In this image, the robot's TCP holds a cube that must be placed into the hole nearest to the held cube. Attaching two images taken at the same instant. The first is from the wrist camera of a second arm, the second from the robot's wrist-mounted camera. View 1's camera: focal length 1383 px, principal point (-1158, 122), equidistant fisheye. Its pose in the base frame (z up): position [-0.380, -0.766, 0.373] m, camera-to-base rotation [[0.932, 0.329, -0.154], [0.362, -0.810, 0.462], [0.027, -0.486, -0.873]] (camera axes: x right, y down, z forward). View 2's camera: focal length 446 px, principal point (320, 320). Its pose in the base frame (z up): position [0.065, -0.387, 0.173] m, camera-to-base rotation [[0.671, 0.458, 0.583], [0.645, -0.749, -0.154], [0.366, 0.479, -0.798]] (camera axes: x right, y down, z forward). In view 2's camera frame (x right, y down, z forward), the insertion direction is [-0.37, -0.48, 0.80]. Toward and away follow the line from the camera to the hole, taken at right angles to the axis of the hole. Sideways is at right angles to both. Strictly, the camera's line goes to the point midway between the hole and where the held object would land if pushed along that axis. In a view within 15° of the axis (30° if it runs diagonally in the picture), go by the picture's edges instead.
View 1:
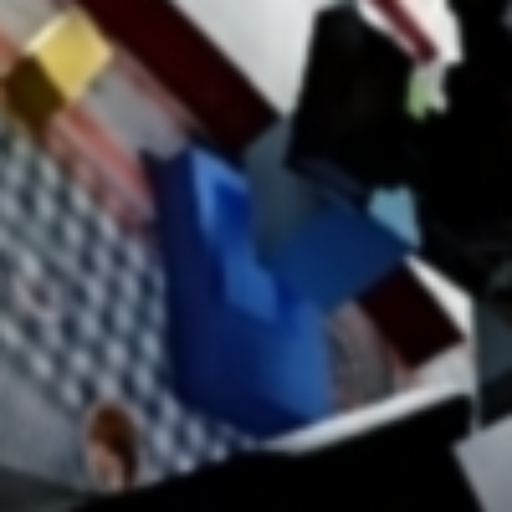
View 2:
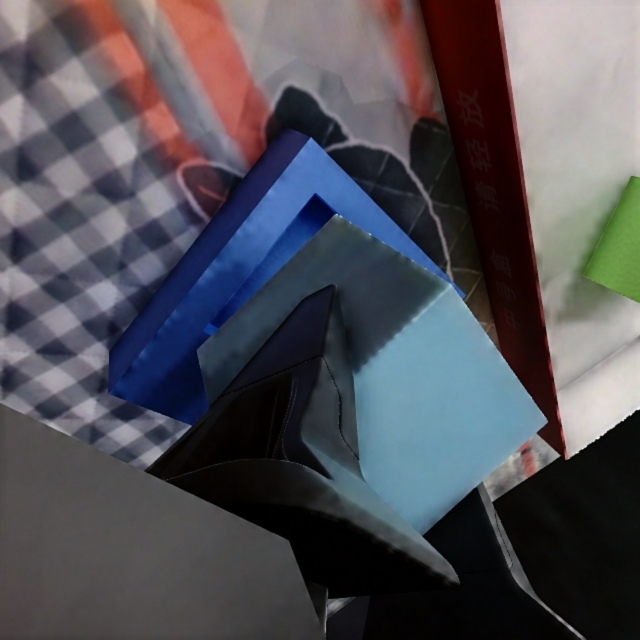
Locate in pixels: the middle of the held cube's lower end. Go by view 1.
(286, 233)
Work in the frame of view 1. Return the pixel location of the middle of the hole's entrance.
(256, 256)
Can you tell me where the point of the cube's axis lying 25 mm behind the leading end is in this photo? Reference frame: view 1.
(323, 204)
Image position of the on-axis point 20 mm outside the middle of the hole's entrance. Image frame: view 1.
(286, 237)
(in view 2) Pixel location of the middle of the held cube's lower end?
(322, 336)
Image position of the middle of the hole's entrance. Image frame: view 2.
(317, 306)
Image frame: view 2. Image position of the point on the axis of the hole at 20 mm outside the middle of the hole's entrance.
(337, 331)
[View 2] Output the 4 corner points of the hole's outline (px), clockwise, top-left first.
(315, 192), (415, 284), (318, 393), (202, 331)
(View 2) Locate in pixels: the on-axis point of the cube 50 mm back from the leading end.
(392, 428)
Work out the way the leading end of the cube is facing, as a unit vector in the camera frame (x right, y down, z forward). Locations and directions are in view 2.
[-0.34, -0.43, 0.84]
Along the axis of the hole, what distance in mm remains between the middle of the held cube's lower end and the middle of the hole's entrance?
24.9 mm
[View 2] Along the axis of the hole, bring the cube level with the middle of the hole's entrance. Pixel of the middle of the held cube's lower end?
(299, 303)
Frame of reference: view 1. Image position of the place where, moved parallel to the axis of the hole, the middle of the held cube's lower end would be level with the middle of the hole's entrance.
(249, 258)
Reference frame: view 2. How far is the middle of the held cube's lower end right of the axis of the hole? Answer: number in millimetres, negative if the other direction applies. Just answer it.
-5.1
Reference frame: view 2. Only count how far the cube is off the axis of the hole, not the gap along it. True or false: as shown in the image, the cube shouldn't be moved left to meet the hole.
True
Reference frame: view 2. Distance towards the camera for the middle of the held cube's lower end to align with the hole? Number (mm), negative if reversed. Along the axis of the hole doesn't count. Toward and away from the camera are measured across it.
-6.2
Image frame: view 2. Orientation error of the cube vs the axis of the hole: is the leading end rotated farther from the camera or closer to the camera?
Farther
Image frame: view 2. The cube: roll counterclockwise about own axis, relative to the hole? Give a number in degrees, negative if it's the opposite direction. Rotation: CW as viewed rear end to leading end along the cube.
-7
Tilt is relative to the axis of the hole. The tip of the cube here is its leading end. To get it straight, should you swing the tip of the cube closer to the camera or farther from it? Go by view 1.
closer
